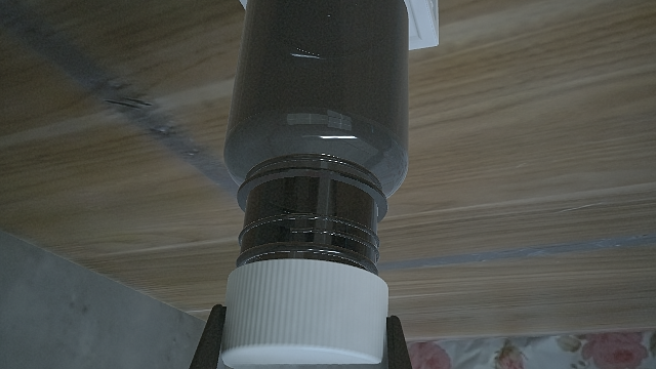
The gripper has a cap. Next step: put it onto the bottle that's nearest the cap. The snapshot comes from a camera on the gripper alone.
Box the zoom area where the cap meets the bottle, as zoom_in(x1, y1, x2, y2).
zoom_in(180, 89, 460, 369)
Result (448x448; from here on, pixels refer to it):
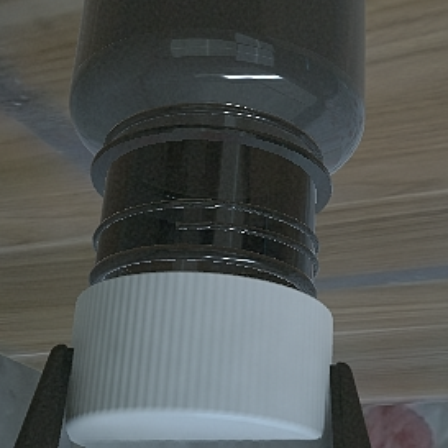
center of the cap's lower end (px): (204, 314)
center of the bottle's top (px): (202, 298)
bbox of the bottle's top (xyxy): [88, 256, 316, 332]
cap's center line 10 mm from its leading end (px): (199, 382)
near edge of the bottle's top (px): (205, 257)
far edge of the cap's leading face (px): (201, 348)
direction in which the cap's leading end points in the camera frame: [0.05, -0.89, 0.44]
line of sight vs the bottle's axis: 72°
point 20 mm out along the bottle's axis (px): (191, 438)
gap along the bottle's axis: 1.8 mm
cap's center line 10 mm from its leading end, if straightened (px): (199, 382)
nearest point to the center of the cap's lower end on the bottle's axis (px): (201, 309)
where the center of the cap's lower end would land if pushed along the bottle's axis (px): (205, 303)
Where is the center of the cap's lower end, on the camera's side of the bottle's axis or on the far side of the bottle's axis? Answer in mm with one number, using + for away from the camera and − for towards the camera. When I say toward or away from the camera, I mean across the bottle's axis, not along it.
2.1
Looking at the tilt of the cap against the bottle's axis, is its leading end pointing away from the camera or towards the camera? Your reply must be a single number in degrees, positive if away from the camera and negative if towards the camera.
0
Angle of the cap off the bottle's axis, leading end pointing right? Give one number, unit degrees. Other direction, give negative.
0
